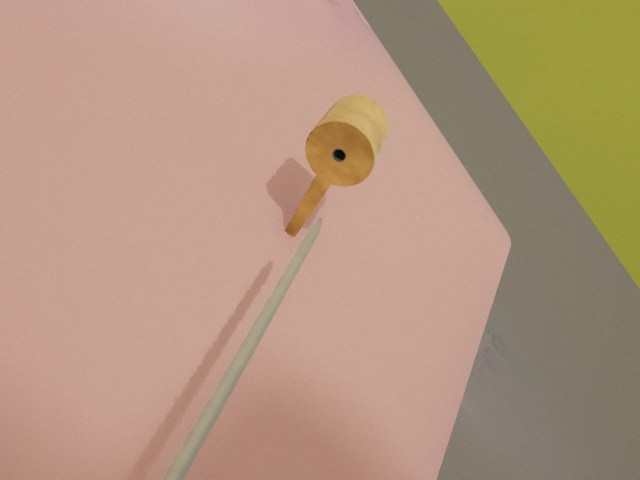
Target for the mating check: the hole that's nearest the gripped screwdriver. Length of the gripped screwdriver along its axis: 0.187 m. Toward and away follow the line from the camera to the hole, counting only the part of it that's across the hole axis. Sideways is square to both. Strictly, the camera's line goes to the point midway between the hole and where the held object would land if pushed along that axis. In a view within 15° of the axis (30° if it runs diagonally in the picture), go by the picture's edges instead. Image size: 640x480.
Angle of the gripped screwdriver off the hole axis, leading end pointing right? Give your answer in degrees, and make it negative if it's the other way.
0
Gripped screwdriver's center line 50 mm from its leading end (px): [269, 309]
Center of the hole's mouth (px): [339, 155]
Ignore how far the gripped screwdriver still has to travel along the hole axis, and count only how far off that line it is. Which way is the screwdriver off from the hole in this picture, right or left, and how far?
Right, 6.6 mm
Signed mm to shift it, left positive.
6.6 mm
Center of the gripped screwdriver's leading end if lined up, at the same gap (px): [314, 193]
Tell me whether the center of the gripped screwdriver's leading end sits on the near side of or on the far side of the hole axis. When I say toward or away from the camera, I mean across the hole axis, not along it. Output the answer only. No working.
Far side
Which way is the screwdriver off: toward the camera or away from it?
Away from the camera, 8.3 mm.
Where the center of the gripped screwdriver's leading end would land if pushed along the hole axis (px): [343, 178]
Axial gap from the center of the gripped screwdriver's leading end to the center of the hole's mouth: 32.0 mm
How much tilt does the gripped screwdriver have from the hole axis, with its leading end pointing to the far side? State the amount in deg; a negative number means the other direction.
+1
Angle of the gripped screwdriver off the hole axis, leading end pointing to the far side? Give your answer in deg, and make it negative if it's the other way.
+1
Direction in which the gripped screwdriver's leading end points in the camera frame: [0.29, -0.55, 0.78]
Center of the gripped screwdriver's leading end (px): [320, 219]
